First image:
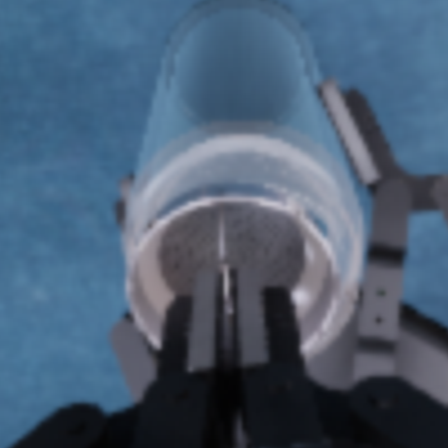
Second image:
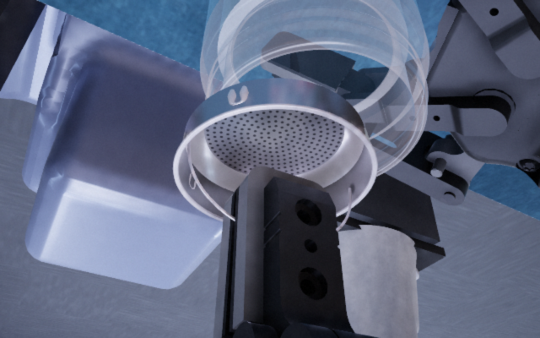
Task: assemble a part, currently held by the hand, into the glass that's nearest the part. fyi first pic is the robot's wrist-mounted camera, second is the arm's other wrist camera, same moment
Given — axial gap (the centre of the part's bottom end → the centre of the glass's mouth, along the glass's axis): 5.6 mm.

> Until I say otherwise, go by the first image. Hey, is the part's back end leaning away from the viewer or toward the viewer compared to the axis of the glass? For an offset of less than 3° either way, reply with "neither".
neither
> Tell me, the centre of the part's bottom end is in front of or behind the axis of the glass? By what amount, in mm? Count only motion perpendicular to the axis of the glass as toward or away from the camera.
In front, 12 mm
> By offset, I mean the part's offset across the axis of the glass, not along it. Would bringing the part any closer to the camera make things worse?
Yes
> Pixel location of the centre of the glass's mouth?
(244, 284)
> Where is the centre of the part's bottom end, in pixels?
(232, 257)
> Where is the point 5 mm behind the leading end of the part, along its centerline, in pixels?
(232, 267)
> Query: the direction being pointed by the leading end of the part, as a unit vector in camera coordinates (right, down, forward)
[0.01, -0.44, 0.90]
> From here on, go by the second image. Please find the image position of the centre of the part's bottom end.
(274, 134)
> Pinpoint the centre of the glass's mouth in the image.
(315, 129)
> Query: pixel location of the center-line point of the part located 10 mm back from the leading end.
(274, 163)
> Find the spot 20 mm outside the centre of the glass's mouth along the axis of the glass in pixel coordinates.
(318, 187)
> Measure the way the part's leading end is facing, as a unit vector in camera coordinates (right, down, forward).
[-0.01, -0.79, 0.62]
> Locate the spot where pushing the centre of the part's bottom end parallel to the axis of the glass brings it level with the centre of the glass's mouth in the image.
(274, 119)
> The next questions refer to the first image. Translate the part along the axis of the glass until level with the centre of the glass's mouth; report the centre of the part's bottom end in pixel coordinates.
(232, 245)
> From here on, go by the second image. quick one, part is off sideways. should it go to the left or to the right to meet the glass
to the right
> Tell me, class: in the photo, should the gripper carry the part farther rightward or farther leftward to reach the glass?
It should carry it farther rightward.
